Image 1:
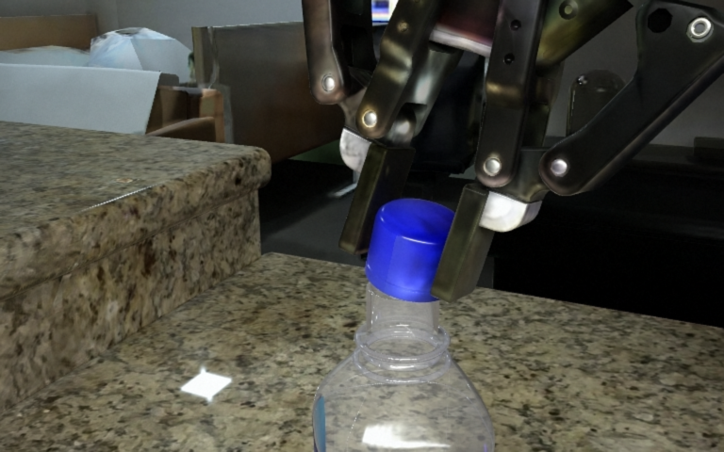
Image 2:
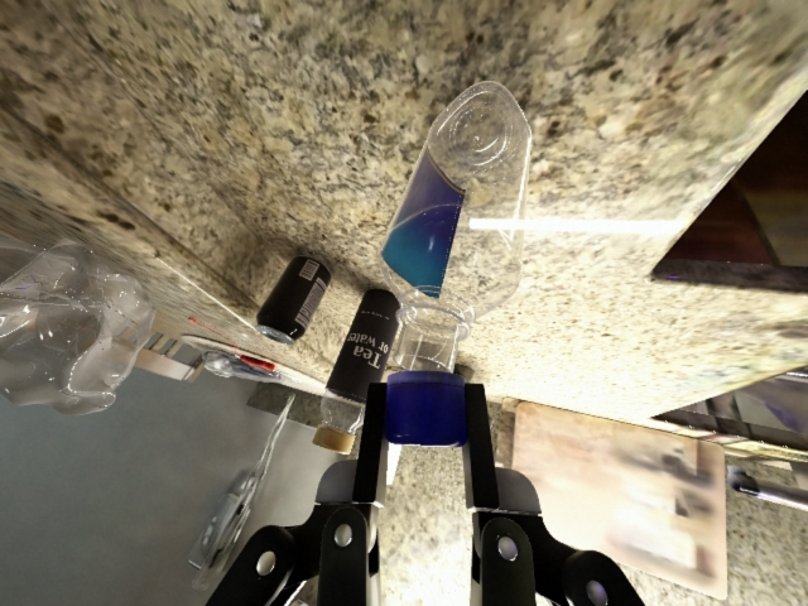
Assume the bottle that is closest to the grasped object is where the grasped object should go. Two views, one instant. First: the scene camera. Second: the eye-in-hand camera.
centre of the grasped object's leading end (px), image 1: (409, 276)
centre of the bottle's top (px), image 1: (402, 287)
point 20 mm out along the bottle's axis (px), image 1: (403, 231)
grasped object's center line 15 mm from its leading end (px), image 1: (417, 238)
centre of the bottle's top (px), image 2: (422, 366)
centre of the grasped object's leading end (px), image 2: (425, 378)
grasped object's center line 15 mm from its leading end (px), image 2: (425, 420)
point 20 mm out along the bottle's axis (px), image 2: (409, 417)
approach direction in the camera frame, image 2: [0.27, -0.84, 0.48]
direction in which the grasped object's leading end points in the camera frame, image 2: [0.04, -0.89, 0.45]
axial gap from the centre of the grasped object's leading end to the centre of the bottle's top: 4.6 mm
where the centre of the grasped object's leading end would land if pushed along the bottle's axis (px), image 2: (428, 367)
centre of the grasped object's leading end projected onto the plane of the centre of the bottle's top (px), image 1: (409, 288)
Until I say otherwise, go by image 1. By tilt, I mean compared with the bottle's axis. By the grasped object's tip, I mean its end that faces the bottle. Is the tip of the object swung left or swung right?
It's swung left.
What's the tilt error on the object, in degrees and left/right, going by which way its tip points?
9° left
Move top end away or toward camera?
away
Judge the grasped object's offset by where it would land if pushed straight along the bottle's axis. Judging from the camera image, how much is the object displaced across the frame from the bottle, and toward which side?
2.2 mm toward the right
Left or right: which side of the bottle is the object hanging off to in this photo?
right
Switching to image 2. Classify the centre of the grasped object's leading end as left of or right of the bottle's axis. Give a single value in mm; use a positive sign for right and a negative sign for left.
+2.6
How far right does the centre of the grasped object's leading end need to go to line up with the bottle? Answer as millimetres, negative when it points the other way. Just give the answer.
-2.6
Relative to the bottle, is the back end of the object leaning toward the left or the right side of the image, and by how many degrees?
Toward the right side, 13 degrees
